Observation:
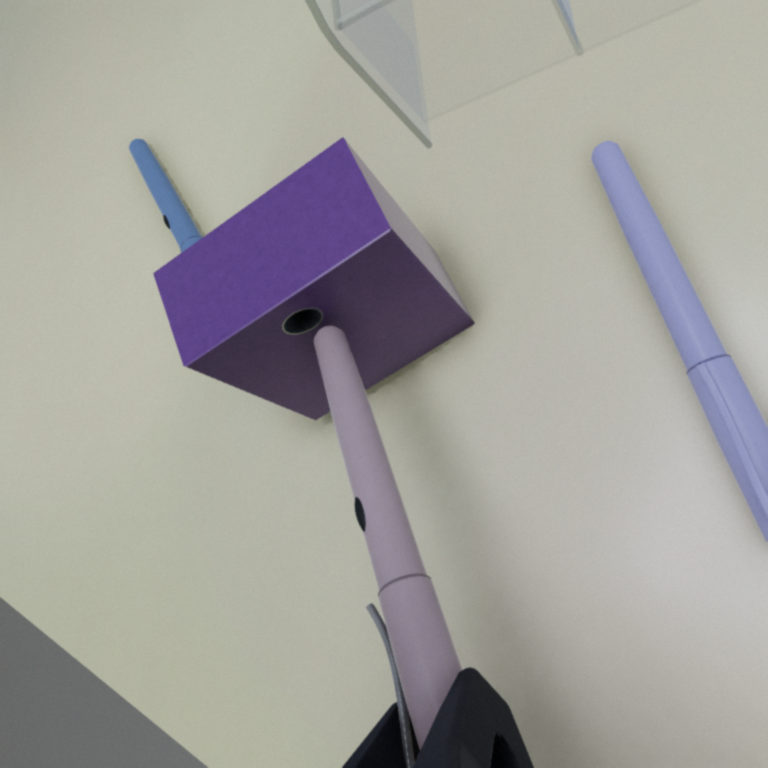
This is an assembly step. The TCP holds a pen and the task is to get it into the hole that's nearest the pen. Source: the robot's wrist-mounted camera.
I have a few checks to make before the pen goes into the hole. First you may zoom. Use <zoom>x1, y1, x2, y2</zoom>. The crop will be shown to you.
<zoom>240, 280, 420, 460</zoom>
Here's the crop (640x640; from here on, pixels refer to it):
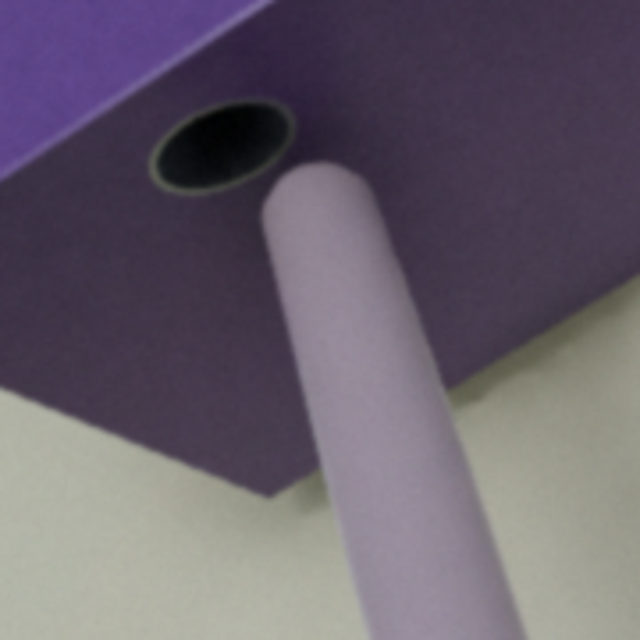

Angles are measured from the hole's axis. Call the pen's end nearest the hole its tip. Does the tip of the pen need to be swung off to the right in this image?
No.

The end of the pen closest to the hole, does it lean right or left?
It leans right.

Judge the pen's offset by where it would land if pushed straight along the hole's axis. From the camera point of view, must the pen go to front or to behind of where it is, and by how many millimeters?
To front, 7.7 mm

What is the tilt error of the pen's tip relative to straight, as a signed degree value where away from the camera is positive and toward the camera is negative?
+13°

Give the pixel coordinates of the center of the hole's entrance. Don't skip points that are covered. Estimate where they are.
(223,147)

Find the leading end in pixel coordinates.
(313,193)

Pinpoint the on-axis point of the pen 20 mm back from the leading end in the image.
(365,364)

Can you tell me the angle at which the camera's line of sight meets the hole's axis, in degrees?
59

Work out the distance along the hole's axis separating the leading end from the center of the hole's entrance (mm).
3.1

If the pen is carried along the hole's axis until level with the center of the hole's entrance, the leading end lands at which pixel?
(300,164)

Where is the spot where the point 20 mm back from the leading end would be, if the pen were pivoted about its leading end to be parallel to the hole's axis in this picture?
(396,382)
